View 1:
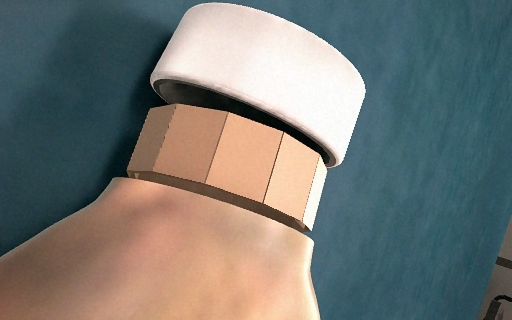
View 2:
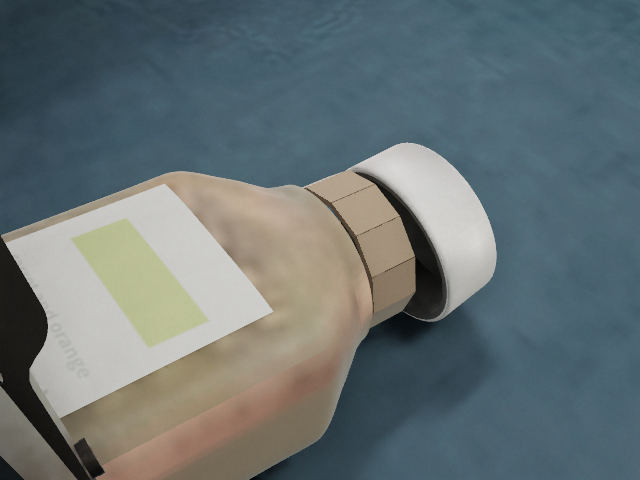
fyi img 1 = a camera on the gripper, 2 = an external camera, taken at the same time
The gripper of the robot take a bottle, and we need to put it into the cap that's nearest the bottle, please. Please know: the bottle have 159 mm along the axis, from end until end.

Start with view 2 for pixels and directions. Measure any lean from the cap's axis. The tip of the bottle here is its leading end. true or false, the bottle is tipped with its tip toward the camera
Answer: false
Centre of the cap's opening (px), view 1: (244, 127)
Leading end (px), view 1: (236, 146)
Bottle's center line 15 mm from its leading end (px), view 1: (213, 220)
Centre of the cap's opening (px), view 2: (388, 247)
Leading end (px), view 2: (365, 242)
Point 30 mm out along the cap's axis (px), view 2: (285, 312)
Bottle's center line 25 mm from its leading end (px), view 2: (275, 284)
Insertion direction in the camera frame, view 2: [0.80, -0.48, 0.37]
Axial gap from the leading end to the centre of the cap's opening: 4.7 mm
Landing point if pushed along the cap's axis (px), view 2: (380, 233)
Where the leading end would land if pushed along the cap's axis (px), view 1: (246, 124)
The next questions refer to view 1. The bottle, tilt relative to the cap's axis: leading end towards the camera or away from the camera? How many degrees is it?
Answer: 7° away
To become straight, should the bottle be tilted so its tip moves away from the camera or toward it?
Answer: It should be tilted so its tip moves toward the camera.
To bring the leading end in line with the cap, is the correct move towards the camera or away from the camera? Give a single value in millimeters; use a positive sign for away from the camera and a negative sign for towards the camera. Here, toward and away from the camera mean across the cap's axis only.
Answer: 3.9
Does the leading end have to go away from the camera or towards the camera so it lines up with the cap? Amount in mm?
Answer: 3.9 mm away
